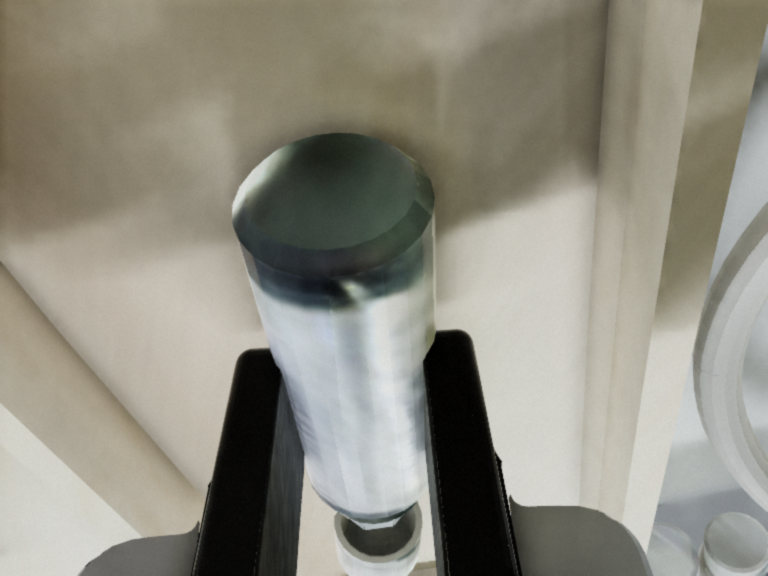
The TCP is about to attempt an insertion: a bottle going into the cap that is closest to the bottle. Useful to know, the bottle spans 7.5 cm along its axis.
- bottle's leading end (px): [375, 494]
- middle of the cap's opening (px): [378, 519]
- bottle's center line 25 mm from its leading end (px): [364, 425]
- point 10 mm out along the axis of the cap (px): [378, 496]
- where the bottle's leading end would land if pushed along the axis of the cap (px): [375, 530]
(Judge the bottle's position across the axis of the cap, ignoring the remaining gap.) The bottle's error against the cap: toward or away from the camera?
Toward
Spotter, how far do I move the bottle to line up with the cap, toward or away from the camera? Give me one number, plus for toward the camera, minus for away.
-2.3 mm
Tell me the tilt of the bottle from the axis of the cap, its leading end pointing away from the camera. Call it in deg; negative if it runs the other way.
1.4
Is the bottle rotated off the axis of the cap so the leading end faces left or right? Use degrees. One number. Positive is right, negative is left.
4.0
